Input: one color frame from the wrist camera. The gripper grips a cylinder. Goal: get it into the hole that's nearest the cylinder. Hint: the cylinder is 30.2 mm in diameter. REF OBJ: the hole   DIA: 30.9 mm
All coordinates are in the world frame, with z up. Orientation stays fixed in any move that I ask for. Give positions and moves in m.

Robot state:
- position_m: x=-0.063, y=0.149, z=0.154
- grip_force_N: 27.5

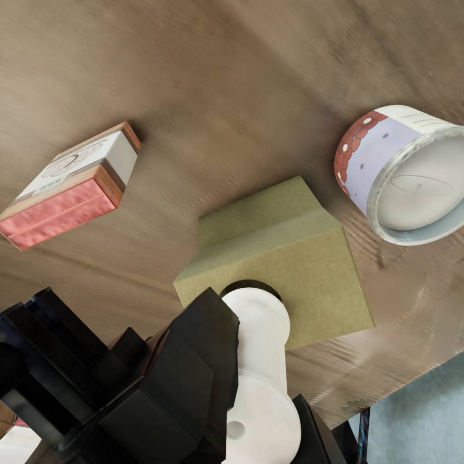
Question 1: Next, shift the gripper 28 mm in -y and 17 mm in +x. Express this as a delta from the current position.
x=0.017, y=-0.028, z=0.000
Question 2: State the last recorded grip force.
27.5 N
